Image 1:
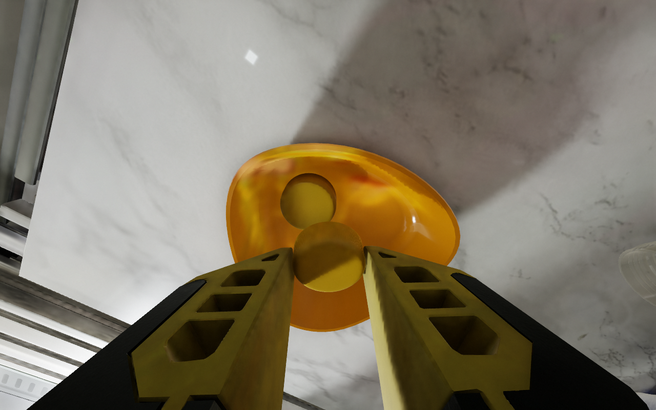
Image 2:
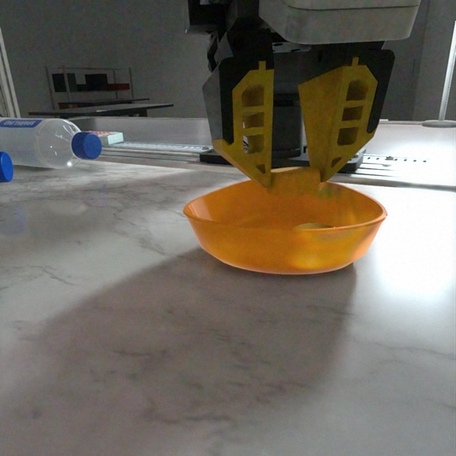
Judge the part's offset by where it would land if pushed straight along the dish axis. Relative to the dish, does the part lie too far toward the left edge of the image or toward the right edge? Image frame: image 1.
It lies too far toward the left edge.

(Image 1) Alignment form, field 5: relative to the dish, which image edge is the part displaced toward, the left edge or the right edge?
Left edge

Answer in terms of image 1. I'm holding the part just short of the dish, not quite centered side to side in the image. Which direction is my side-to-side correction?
Rightward.

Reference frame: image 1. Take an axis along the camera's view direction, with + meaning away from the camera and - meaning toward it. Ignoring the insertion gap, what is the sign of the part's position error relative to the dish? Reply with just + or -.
-

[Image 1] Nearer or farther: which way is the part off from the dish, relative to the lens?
Nearer

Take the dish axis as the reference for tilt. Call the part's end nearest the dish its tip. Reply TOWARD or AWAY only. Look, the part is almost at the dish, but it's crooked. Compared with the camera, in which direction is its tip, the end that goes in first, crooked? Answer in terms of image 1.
TOWARD
